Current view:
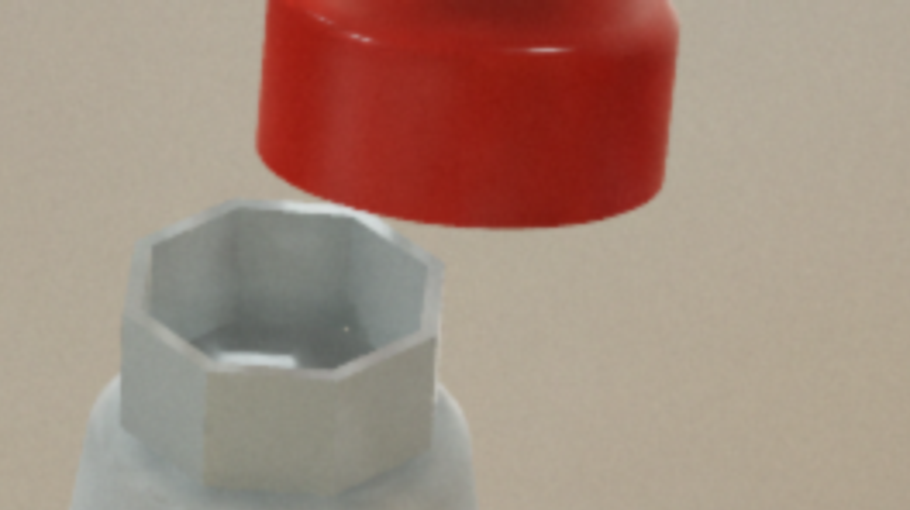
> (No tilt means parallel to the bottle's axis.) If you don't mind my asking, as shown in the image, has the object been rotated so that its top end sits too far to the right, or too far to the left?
Its top end sits 2° too far to the right.

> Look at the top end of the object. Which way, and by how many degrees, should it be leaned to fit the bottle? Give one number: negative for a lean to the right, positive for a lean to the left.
+2°

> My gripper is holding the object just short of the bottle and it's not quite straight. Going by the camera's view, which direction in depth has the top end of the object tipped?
Away from the camera

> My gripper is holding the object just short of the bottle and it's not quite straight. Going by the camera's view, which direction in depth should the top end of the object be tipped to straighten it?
Toward the camera

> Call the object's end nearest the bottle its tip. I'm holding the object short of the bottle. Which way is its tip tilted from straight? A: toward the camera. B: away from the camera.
A

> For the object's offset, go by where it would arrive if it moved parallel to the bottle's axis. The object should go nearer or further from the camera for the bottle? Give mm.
Further, 3.5 mm.

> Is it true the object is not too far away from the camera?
Yes

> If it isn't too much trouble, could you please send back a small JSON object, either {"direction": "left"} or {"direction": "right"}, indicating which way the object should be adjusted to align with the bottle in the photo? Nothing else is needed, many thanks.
{"direction": "left"}
